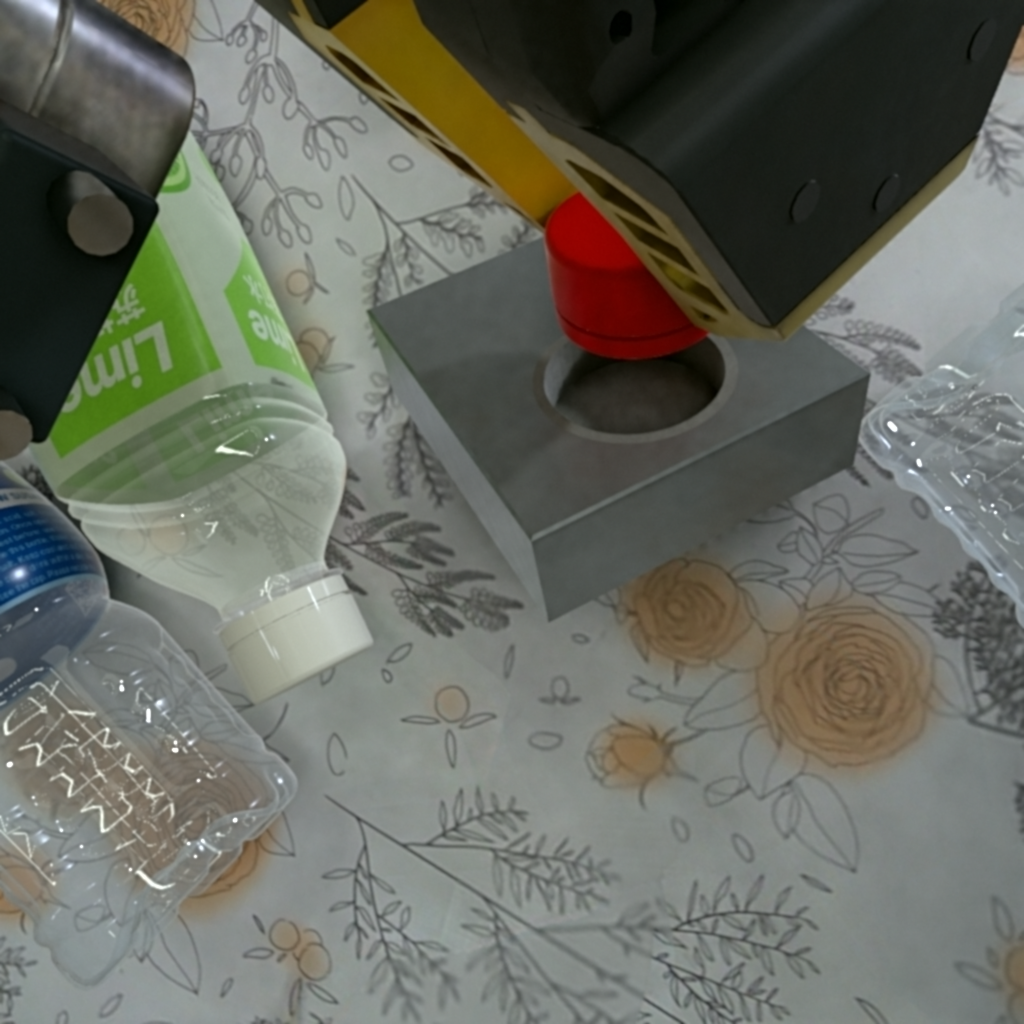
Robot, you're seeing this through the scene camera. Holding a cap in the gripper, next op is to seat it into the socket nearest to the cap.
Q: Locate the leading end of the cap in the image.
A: (641, 302)
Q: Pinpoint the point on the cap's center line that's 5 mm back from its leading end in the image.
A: (639, 278)
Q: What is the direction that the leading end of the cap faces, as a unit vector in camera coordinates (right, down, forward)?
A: [0.18, 0.63, 0.75]
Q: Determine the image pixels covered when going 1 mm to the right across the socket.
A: 5.7
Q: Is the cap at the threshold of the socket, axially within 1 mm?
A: No
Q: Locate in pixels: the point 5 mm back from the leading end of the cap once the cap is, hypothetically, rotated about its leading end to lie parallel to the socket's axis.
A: (640, 277)
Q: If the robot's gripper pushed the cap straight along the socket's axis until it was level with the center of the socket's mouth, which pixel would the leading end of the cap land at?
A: (644, 351)
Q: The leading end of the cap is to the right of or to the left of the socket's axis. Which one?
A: Right
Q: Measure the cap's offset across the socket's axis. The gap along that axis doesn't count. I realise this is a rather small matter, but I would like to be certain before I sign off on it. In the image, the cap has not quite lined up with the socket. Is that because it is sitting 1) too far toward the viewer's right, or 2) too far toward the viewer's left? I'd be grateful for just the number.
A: 1
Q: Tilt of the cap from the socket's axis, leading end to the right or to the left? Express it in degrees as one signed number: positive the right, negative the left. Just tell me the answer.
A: 1
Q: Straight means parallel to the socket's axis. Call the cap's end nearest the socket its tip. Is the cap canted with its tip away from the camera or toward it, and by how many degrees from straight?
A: Tip away from the camera, 2°
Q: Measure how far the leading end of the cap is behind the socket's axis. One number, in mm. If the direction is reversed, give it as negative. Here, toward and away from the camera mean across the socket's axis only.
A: 5.4
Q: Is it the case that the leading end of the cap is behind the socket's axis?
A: Yes
